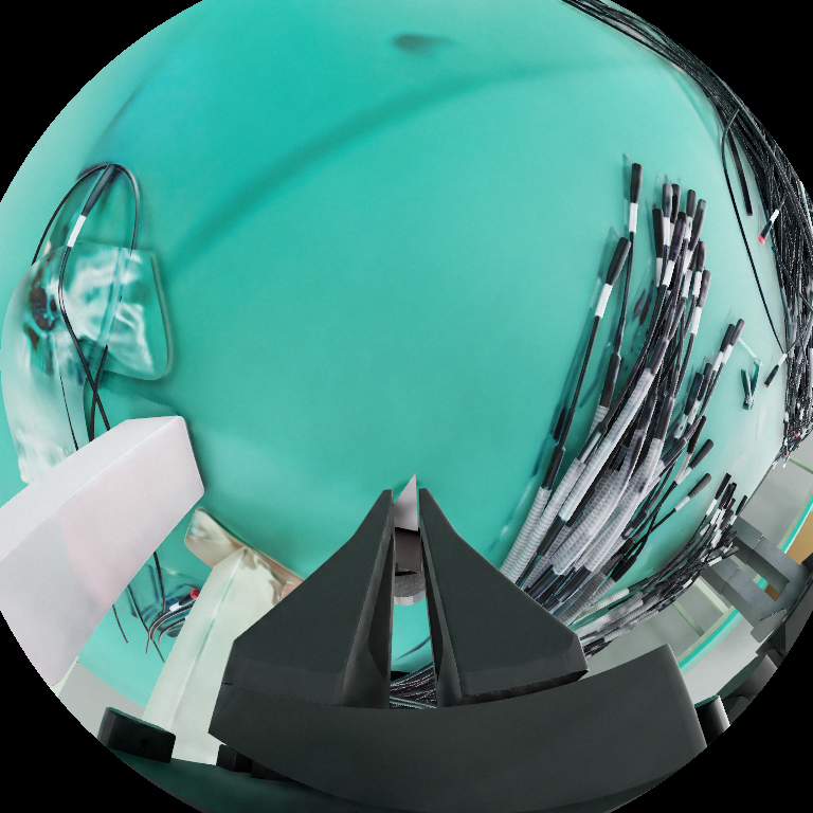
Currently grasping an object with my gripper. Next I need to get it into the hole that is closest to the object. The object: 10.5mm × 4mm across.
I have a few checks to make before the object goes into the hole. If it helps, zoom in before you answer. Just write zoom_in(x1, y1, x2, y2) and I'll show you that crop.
zoom_in(350, 490, 460, 600)
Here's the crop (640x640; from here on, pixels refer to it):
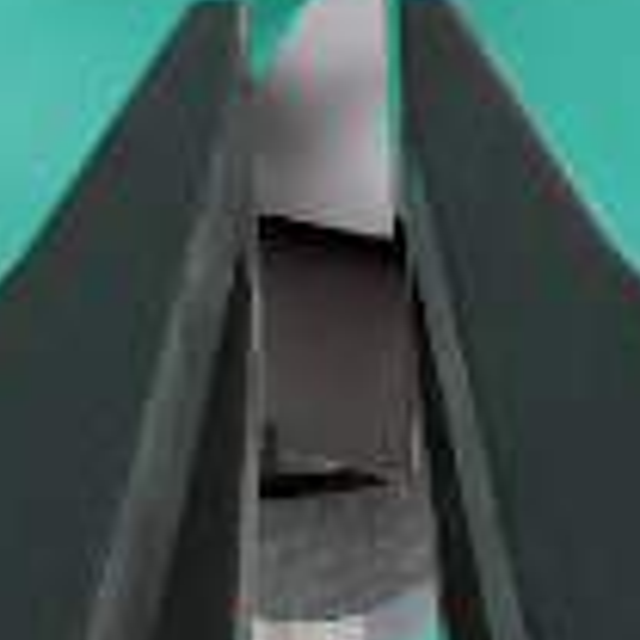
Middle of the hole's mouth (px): (303, 455)
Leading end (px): (352, 450)
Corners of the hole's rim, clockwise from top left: (212, 426), (384, 405), (397, 484), (220, 506)
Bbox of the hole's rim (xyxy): [212, 405, 397, 506]
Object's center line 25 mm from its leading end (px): (338, 289)
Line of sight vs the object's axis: 25.3 degrees
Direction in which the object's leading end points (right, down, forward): [0.05, 0.81, 0.58]
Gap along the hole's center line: 0.9 mm
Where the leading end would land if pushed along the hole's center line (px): (353, 454)
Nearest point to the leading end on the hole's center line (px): (303, 451)
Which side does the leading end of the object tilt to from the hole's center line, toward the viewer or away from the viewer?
Toward
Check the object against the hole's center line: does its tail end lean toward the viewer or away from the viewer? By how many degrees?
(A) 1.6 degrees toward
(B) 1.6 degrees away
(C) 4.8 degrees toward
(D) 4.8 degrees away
D
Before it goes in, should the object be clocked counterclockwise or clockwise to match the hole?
counterclockwise
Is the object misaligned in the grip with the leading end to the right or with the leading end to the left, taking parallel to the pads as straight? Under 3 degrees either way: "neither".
neither
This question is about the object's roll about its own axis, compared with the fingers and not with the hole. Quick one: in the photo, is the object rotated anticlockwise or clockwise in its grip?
It's rotated clockwise in its grip.
